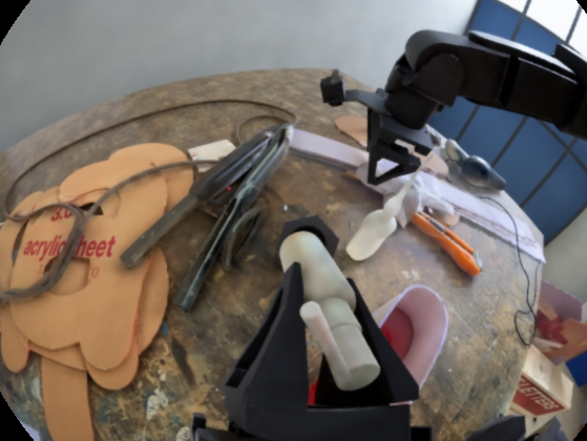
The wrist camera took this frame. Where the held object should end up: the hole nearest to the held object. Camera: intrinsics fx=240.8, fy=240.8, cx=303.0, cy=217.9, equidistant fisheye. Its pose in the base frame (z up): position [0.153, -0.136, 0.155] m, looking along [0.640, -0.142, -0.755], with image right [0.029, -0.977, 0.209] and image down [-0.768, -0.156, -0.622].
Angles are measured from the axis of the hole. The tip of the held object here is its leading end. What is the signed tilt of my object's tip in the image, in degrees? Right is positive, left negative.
-8°
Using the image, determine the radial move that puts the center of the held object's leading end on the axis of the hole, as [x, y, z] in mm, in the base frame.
[1.8, -5.6, 2.1]
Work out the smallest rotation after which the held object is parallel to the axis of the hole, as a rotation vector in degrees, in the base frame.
[-7, 15, -8]
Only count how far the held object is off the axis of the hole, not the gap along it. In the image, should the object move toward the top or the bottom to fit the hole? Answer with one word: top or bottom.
top
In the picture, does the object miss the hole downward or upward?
It misses downward in the picture.
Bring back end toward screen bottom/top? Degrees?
Toward screen top, 17°
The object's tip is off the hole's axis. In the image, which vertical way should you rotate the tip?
Down
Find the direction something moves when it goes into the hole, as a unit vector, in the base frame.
[0.64, -0.09, -0.77]
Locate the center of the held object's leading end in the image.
(301, 250)
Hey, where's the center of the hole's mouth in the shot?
(307, 246)
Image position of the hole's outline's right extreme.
(328, 246)
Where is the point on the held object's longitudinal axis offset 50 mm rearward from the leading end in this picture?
(316, 286)
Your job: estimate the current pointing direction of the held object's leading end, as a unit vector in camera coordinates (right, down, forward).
[-0.19, -0.29, 0.94]
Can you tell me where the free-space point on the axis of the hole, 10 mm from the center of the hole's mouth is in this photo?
(308, 247)
